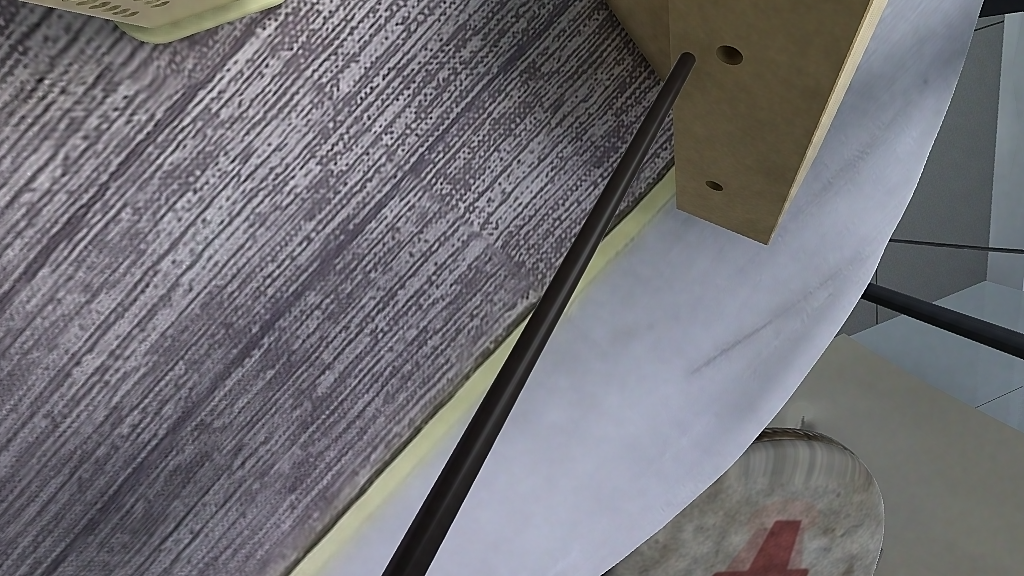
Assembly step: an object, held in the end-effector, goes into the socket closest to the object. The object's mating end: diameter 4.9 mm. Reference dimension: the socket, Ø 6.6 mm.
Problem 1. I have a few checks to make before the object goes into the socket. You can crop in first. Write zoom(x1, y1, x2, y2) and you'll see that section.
zoom(620, 0, 820, 200)
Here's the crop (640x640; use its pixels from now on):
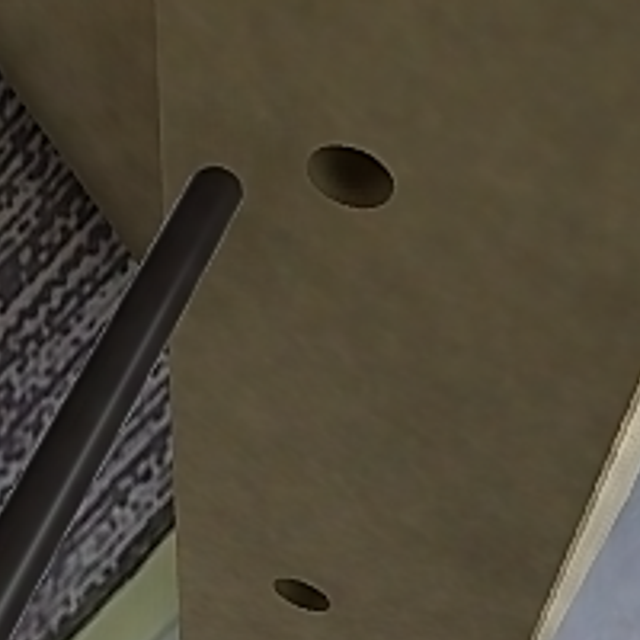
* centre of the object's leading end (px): (222, 179)
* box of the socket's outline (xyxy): [306, 145, 394, 208]
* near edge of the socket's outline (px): (365, 152)
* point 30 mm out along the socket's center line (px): (155, 525)
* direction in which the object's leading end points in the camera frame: [0.49, -0.87, 0.08]
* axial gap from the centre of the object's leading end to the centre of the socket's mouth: 11.8 mm
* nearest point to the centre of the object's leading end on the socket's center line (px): (274, 312)
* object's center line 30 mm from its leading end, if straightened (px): (5, 562)
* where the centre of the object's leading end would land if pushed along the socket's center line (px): (304, 32)
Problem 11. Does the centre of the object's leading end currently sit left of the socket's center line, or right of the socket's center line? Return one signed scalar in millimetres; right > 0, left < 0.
-7.6
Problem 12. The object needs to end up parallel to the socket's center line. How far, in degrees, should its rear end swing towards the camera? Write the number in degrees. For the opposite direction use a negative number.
0
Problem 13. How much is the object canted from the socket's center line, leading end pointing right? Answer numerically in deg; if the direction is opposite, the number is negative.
-1
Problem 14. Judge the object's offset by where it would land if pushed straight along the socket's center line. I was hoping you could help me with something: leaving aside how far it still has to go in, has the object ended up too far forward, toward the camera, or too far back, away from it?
forward
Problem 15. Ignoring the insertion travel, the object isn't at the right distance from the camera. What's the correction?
Move it farther from the camera.
